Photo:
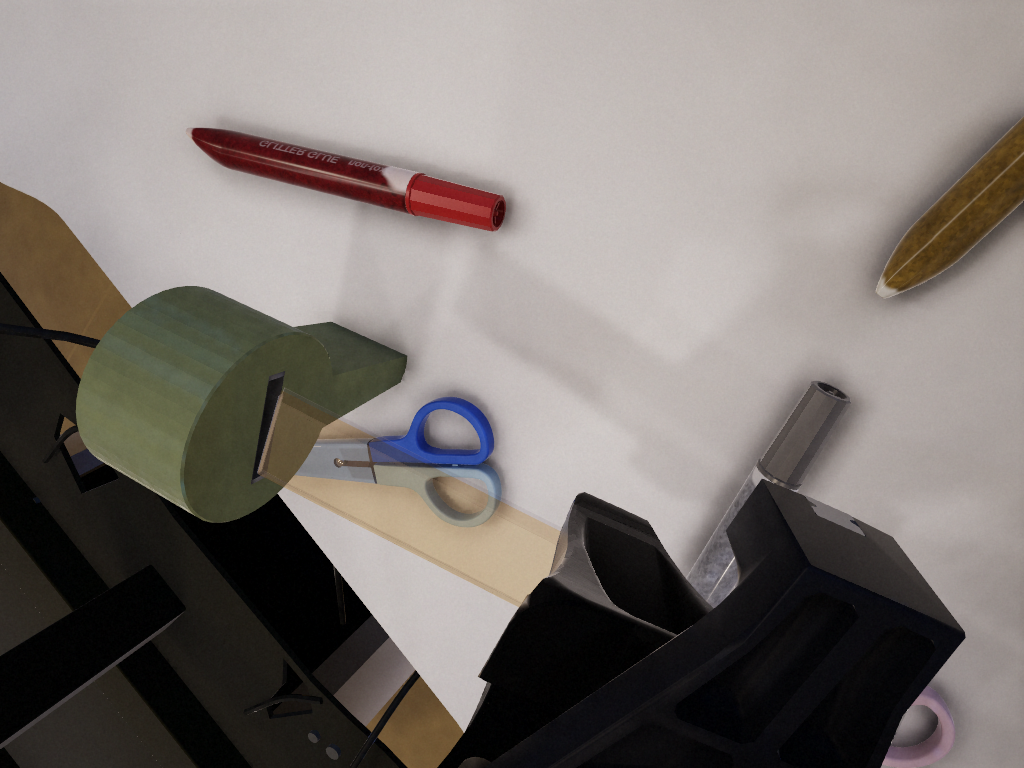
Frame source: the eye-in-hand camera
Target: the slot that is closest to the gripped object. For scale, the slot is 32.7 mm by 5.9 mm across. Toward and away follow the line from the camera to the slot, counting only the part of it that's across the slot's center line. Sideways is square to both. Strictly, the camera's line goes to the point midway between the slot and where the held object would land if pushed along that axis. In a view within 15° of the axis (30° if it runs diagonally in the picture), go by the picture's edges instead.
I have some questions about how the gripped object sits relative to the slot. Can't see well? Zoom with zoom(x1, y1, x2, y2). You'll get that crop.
zoom(130, 160, 650, 680)
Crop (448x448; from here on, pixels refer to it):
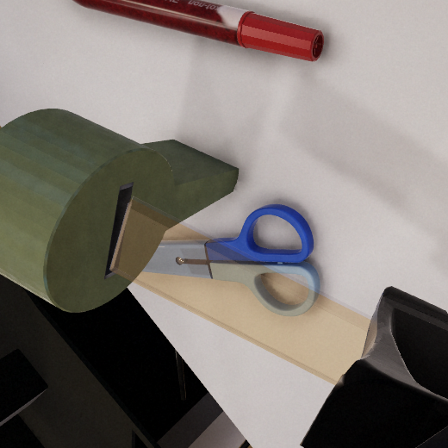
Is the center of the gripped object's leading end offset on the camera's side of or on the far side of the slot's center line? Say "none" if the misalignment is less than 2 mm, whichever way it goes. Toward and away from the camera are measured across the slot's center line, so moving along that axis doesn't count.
Camera's side
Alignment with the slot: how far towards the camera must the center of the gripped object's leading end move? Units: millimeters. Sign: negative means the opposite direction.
-13.4
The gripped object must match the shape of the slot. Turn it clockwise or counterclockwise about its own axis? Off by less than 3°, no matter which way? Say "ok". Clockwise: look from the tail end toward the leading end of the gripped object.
Clockwise
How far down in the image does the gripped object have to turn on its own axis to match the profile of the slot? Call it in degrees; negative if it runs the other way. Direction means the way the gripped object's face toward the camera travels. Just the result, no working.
-4.2
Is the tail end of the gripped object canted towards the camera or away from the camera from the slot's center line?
Away
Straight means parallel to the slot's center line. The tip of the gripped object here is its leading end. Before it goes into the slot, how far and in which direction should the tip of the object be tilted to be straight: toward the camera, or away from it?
13.4° away from the camera
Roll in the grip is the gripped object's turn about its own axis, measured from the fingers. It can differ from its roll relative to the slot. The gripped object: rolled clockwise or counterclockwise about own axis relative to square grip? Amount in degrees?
Counterclockwise, 4.5°
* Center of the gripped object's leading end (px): [120, 233]
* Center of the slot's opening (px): [118, 231]
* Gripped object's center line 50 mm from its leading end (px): [264, 307]
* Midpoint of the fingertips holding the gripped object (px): [393, 350]
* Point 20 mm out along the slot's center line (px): [166, 256]
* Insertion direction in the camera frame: [-0.88, -0.39, 0.26]
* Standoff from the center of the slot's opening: 9.3 mm
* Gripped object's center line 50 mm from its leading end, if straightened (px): [258, 305]
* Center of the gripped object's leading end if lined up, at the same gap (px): [140, 243]
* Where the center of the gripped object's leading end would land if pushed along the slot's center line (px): [96, 221]
